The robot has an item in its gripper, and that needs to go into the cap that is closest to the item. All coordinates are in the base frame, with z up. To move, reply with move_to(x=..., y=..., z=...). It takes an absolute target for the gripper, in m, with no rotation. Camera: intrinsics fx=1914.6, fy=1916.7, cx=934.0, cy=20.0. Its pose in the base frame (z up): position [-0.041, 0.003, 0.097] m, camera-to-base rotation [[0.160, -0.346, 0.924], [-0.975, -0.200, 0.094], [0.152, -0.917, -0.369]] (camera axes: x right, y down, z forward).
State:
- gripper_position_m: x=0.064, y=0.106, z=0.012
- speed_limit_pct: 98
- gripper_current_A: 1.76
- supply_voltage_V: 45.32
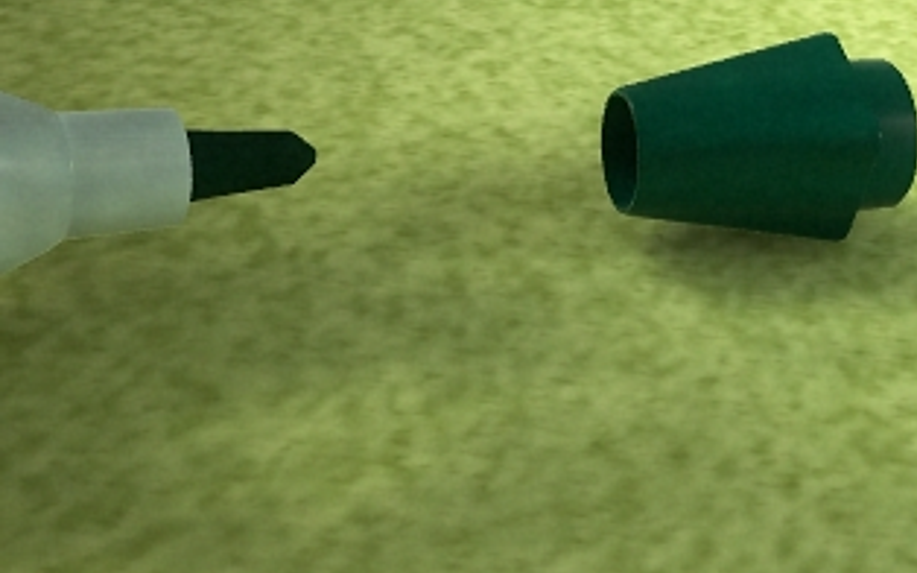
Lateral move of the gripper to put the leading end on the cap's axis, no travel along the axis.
move_to(x=0.065, y=0.107, z=0.009)
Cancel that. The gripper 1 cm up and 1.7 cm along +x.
move_to(x=0.081, y=0.106, z=0.022)
